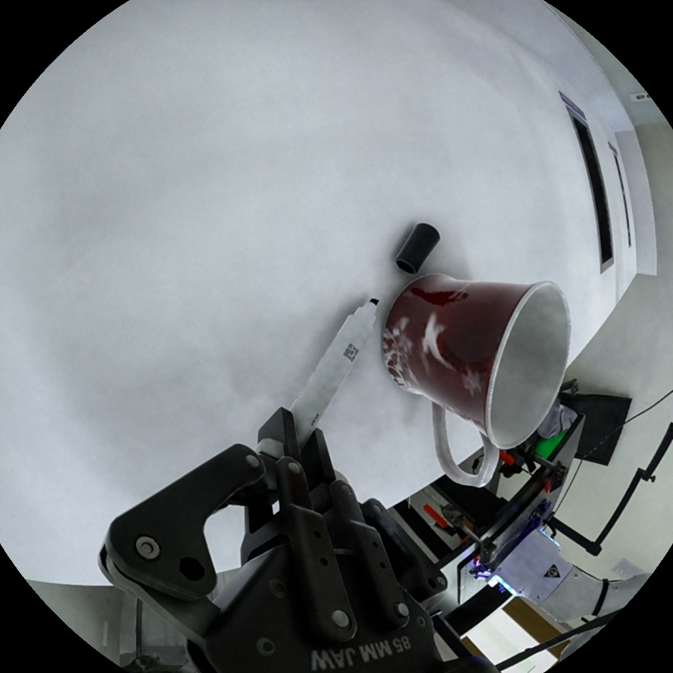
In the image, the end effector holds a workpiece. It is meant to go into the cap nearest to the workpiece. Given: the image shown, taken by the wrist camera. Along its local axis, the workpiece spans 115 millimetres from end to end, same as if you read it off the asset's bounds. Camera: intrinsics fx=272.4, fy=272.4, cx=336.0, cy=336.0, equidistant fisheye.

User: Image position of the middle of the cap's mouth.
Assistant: [405, 266]

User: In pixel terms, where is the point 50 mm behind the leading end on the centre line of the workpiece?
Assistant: [334, 368]

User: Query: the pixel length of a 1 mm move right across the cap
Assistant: 1.5

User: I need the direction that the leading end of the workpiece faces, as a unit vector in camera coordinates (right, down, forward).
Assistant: [0.51, -0.80, 0.31]

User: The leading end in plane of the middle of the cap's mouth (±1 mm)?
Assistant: no

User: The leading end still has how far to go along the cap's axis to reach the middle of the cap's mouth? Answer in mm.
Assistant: 30.1 mm

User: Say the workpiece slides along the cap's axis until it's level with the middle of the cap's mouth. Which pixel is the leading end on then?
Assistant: [402, 261]

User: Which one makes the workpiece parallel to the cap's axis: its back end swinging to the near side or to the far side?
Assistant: far side

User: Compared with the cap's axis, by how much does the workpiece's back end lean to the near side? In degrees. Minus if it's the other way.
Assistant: 15

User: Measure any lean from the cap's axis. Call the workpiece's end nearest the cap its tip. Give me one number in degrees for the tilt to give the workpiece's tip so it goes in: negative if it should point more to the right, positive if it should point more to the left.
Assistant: -4°

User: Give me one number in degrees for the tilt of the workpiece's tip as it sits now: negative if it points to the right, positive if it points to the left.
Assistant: +4°

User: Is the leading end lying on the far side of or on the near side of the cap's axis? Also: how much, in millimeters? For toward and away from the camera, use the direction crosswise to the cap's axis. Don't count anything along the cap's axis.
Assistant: near side, 4.3 mm

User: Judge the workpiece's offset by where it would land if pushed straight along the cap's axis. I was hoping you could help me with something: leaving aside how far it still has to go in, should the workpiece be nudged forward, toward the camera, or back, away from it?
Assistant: back
